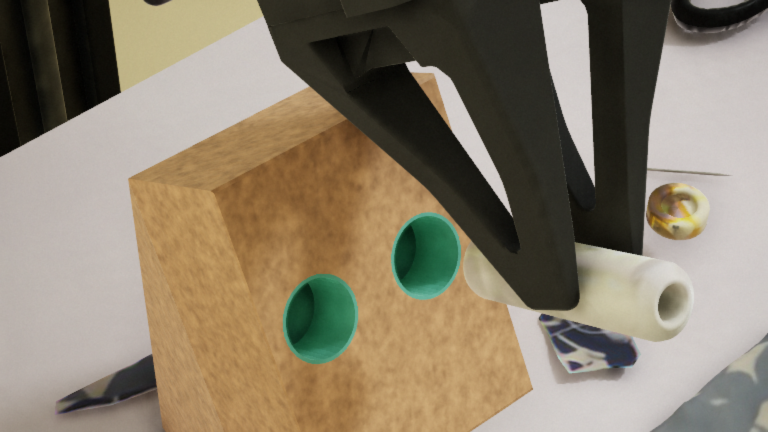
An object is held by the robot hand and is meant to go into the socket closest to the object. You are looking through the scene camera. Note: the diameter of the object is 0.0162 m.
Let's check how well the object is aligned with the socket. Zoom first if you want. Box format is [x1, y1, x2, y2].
[280, 30, 670, 420]
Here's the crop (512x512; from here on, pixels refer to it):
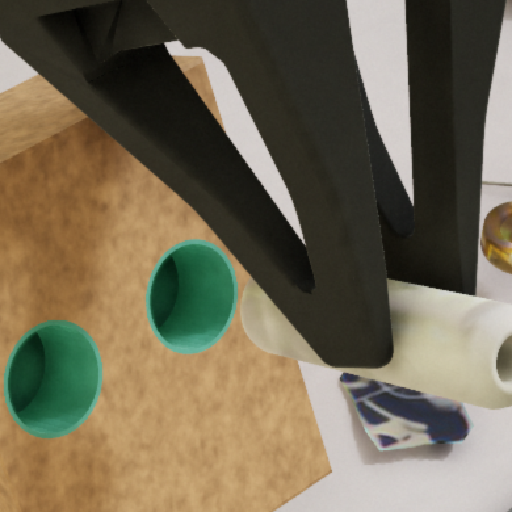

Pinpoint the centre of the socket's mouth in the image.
(192, 296)

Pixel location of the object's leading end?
(269, 303)

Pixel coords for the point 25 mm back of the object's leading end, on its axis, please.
(368, 326)

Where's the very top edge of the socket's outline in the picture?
(201, 244)

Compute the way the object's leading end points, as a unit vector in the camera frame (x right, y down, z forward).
[-0.59, -0.13, 0.80]

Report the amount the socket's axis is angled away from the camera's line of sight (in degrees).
38

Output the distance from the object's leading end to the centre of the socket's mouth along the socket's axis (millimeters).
26.8

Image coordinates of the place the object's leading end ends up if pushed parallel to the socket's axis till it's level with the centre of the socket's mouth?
(174, 287)

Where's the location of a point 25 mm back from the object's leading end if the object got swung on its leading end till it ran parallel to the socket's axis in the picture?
(367, 320)

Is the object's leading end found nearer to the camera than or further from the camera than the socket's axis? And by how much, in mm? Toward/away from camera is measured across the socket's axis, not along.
4.4 mm nearer

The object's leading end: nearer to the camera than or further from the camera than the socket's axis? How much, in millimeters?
4.4 mm nearer

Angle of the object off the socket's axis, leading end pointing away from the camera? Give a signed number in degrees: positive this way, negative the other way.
-1

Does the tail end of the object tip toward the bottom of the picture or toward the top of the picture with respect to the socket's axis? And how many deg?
2 degrees down
